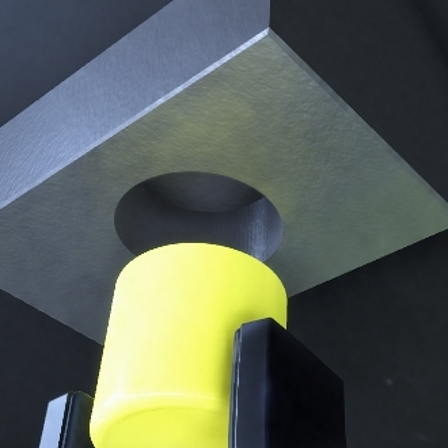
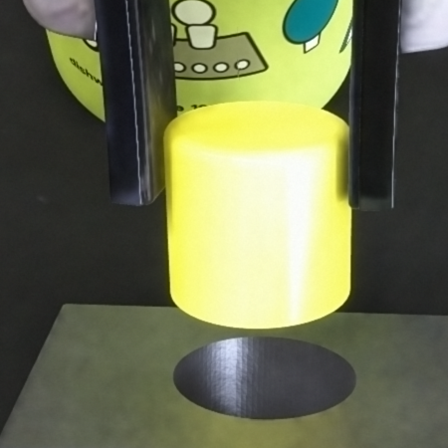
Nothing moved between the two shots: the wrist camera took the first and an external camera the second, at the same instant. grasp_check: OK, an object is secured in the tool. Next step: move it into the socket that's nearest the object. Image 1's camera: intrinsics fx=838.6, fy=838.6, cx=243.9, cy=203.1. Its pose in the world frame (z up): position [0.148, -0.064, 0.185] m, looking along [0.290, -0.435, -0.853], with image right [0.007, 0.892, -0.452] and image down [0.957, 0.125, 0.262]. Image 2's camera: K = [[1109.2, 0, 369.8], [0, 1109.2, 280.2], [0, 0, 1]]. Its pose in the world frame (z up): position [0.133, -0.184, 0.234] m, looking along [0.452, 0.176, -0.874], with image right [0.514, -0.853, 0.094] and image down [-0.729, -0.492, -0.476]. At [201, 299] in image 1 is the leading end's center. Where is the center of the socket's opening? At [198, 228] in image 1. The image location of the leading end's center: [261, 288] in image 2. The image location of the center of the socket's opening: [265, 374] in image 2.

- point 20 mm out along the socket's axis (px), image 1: [189, 316]
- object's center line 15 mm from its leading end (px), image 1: [193, 370]
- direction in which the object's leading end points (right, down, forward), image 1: [0.05, -0.72, 0.69]
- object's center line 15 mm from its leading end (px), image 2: [259, 207]
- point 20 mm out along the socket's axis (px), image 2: [268, 269]
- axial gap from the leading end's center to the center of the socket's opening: 16.1 mm
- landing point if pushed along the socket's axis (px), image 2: [258, 371]
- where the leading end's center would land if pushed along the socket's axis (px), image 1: [207, 229]
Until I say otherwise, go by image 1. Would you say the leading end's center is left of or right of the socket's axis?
right
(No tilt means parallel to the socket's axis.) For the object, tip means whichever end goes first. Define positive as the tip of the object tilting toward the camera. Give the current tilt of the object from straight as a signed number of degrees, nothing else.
-4
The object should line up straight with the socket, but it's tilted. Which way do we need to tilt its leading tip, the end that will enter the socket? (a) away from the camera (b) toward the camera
b
